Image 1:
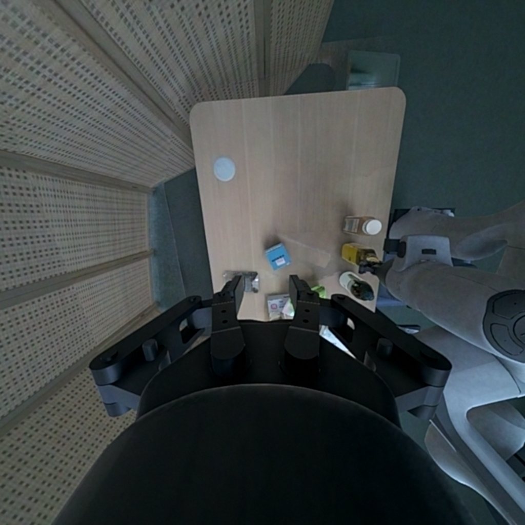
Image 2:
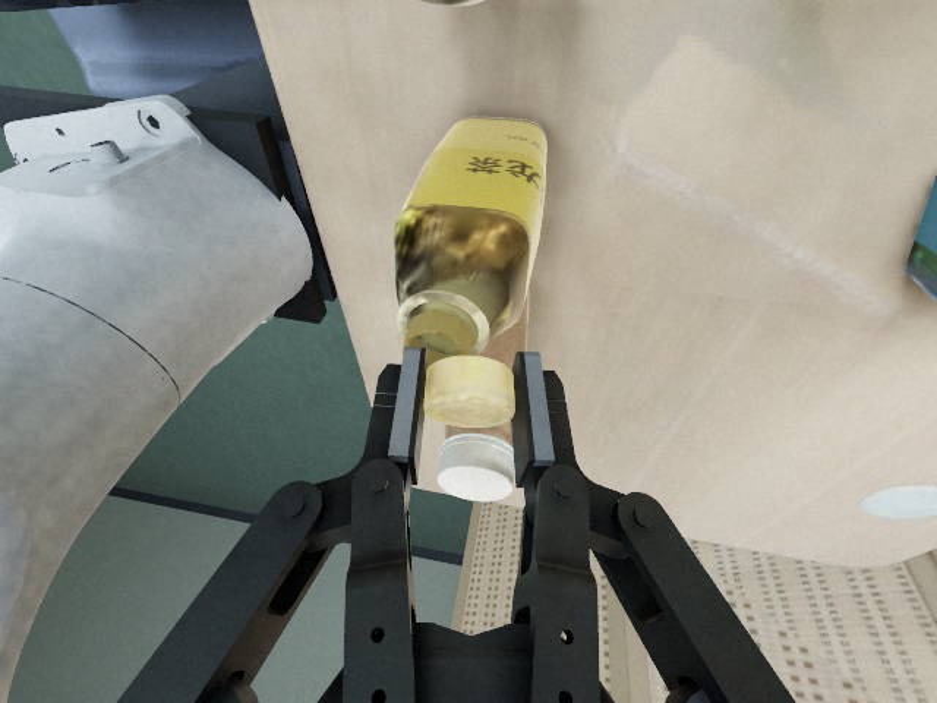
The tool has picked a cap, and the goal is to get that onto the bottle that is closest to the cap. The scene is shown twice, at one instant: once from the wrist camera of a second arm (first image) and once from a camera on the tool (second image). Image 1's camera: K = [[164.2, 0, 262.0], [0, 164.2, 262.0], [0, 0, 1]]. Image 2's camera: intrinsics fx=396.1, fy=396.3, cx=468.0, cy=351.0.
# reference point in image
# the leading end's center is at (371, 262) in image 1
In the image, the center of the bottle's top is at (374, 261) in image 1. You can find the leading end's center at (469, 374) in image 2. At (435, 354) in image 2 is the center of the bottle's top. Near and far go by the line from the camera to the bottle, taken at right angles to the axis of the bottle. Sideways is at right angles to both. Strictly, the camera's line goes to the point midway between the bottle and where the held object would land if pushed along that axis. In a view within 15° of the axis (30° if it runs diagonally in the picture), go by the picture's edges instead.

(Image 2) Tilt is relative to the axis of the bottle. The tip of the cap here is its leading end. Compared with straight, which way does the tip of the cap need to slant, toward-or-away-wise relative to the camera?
Away from the camera
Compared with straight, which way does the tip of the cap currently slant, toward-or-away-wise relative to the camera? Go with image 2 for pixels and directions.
Toward the camera
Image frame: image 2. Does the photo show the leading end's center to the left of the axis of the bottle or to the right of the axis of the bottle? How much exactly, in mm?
right, 13 mm
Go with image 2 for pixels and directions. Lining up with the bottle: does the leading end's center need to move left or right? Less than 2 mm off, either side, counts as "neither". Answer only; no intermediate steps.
left
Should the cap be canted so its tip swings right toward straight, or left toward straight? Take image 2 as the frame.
Right
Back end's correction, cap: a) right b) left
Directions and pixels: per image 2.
b
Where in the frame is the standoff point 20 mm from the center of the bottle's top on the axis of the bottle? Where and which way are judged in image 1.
(379, 263)
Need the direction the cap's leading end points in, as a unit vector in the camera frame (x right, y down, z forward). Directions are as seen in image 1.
[0.17, -0.04, 0.98]
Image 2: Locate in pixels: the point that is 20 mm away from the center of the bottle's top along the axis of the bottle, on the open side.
(420, 399)
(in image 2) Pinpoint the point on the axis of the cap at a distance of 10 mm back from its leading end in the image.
(468, 402)
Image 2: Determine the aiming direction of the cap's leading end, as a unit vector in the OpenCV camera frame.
[0.04, -0.87, 0.49]
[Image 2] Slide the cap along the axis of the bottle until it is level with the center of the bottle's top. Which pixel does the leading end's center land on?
(472, 360)
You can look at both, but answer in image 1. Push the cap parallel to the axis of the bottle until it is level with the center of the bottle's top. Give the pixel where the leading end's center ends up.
(370, 261)
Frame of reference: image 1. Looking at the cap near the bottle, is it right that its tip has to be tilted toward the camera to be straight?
Yes
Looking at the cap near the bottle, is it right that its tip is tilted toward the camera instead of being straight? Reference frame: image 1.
No
